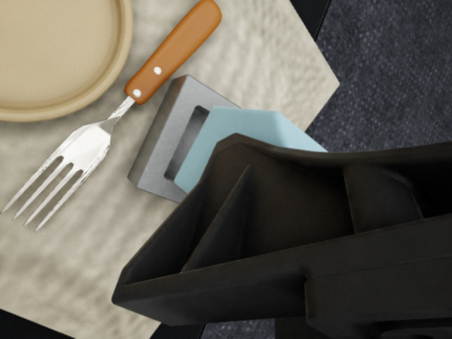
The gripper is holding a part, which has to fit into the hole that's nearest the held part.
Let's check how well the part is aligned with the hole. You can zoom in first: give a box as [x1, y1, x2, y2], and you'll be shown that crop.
[110, 60, 310, 260]
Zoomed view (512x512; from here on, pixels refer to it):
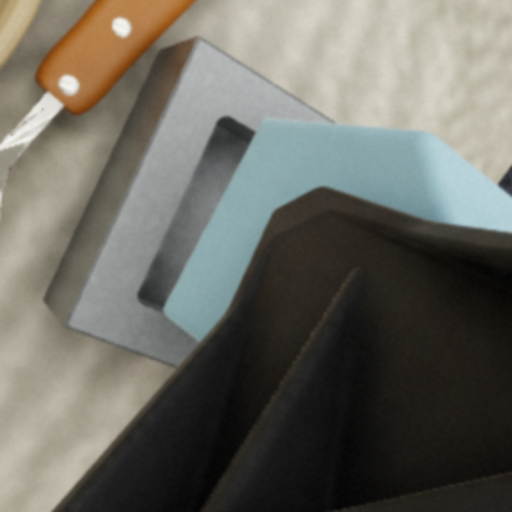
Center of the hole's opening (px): (260,246)
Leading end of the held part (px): (290,258)
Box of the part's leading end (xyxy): [158, 114, 404, 383]
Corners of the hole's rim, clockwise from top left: (221,111), (370,198), (294,366), (134,301)
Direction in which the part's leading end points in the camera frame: [-0.49, -0.23, 0.84]
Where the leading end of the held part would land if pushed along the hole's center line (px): (248,244)

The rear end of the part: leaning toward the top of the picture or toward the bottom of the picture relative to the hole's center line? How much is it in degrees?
3° down

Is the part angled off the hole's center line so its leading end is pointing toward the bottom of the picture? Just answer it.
No

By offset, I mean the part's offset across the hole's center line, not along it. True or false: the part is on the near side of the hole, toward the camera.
True

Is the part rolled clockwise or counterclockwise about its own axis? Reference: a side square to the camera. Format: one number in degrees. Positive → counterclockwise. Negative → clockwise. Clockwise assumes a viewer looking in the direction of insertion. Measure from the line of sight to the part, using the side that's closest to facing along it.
-6

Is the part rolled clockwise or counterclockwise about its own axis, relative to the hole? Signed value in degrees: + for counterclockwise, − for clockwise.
-3

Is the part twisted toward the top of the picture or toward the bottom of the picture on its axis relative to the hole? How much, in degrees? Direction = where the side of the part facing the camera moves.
3° up

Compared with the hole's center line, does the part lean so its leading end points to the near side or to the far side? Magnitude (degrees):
4° to the near side
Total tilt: 4°
